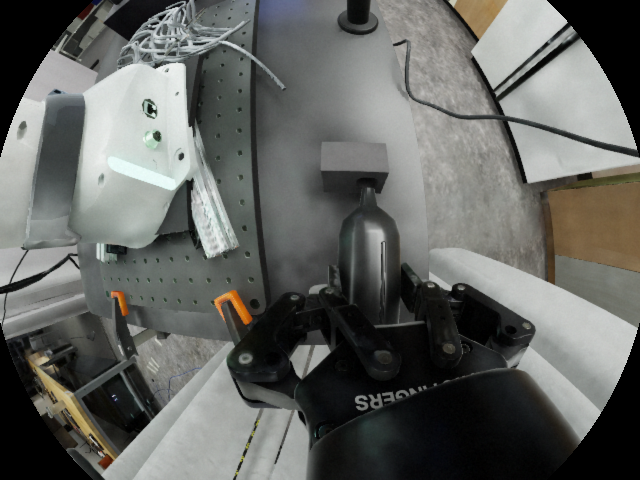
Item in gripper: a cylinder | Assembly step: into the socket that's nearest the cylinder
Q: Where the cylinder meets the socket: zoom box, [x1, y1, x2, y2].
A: [310, 150, 410, 250]
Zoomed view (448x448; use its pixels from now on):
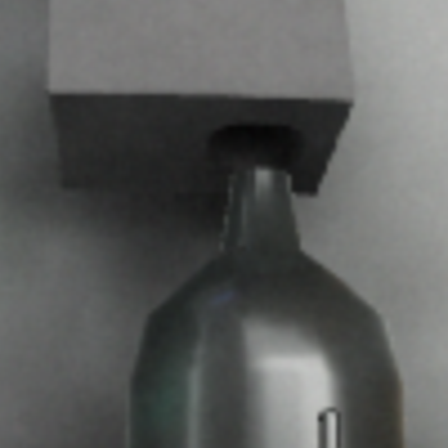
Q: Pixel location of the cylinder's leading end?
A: (259, 176)
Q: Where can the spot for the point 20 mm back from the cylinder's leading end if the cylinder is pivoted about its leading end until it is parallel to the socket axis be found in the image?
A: (264, 284)
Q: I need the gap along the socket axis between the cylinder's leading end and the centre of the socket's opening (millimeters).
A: 5.8
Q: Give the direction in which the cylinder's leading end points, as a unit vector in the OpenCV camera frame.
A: [0.02, -1.00, 0.09]
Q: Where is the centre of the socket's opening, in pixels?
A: (256, 147)
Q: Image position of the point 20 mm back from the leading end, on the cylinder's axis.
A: (262, 289)
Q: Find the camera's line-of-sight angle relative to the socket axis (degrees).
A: 62
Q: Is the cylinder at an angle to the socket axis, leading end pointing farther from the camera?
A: No
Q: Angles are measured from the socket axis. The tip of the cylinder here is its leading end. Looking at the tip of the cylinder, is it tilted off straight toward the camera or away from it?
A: Toward
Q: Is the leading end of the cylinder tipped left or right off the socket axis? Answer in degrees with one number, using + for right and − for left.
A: 1
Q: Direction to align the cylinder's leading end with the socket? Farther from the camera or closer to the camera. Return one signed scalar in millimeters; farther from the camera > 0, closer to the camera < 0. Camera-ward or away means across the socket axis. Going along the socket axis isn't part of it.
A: -0.1
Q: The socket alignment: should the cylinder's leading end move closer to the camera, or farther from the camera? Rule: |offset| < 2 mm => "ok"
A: ok
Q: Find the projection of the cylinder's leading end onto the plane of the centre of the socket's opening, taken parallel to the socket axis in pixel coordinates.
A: (258, 147)
